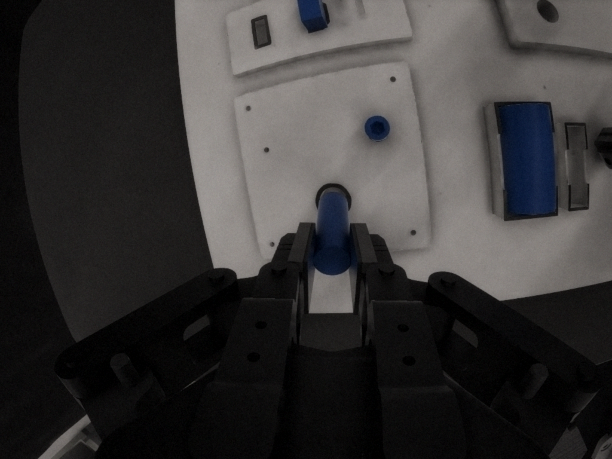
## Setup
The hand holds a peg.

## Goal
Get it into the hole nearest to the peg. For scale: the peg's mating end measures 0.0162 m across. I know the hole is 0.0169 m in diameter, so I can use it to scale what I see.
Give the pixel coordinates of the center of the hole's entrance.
(333, 201)
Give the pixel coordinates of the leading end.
(333, 204)
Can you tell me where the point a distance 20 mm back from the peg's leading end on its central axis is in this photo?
(332, 223)
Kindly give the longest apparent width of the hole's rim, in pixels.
29
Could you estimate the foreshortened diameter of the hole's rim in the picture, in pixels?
28
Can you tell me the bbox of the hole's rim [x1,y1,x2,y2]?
[319, 187, 347, 215]
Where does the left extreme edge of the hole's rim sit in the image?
(319, 200)
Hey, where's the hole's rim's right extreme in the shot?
(347, 202)
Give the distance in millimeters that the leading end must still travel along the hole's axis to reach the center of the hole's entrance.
Hard to tell from nearly end-on: about 6 to 25 mm. A side view would settle it.
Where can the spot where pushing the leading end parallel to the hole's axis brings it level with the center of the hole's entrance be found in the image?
(337, 200)
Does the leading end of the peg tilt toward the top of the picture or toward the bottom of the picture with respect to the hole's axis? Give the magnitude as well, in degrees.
17° up
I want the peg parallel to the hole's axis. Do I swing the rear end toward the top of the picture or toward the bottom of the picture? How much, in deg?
17° up
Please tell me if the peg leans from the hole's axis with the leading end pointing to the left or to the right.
Left
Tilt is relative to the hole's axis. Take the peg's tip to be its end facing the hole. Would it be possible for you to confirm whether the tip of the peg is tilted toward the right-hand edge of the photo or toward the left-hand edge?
It is tilted toward the left-hand edge.
